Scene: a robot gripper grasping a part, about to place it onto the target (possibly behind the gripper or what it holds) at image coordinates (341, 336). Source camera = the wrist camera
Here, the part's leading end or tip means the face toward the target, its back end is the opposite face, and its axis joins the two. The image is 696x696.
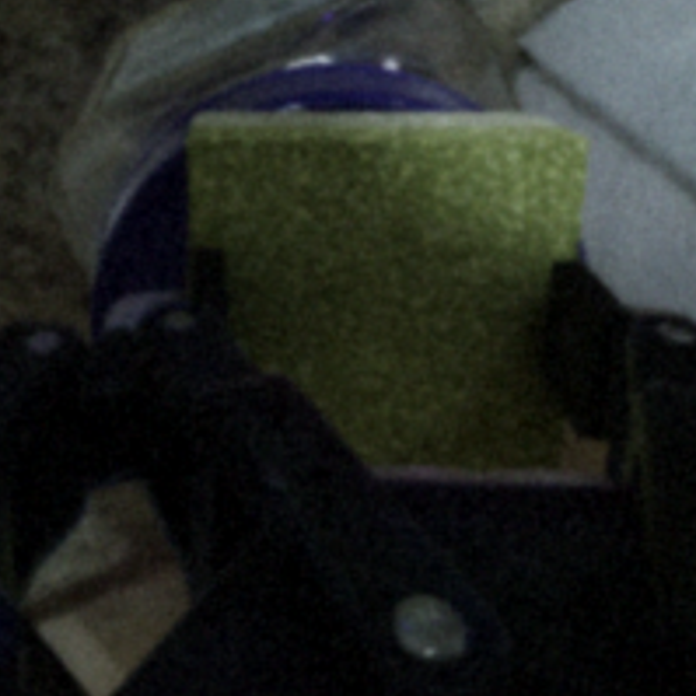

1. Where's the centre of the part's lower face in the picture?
[355, 374]

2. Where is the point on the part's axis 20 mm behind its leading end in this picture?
[372, 433]

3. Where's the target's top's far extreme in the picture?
[387, 530]

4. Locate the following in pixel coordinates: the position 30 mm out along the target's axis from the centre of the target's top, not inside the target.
[362, 428]

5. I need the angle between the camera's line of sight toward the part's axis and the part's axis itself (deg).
32 degrees

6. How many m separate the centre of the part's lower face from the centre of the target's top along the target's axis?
0.013 m

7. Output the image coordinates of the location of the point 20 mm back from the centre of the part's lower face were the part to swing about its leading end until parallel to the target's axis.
[372, 441]

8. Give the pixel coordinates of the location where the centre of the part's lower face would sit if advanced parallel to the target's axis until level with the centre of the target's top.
[346, 338]

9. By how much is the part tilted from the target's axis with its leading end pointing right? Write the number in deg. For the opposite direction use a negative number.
-1

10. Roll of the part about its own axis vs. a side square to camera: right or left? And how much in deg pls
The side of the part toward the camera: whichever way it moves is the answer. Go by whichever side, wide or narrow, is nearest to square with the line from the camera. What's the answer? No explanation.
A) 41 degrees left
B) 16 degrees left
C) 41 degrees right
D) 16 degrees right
D

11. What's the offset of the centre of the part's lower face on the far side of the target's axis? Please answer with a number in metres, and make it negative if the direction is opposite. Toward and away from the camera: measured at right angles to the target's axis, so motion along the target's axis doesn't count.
+0.001

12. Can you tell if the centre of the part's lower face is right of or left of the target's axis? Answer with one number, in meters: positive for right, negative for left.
+0.001

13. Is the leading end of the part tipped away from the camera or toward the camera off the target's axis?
Away

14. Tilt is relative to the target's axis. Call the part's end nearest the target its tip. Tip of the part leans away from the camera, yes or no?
Yes
